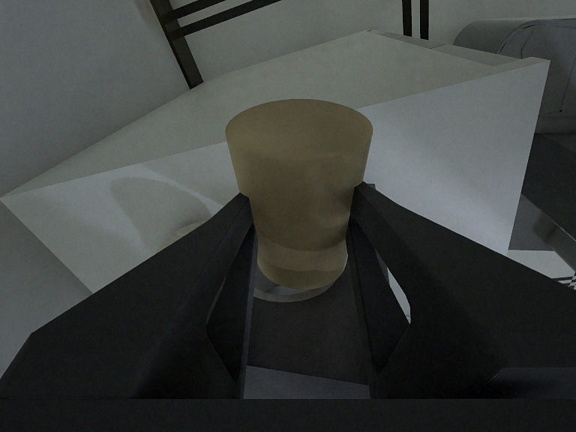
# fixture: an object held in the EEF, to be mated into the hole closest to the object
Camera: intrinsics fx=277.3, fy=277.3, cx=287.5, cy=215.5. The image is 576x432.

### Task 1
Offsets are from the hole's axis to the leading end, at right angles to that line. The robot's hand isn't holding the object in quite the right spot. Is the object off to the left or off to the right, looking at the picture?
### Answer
It's off to the right.
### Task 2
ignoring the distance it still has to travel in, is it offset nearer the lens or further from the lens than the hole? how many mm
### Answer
nearer the lens, 4.7 mm
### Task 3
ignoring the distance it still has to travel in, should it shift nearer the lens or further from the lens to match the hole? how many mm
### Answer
further from the lens, 4.7 mm
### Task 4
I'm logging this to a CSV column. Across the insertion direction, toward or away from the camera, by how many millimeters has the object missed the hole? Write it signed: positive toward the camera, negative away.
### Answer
4.7
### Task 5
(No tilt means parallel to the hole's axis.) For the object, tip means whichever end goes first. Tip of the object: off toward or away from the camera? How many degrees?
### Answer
Away, 12.9°
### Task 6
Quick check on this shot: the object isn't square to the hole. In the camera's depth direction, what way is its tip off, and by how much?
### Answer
Away from the camera, 12.9°
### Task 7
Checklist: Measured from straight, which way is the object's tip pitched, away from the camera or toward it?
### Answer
The tip is pitched 12.9° away from the camera.
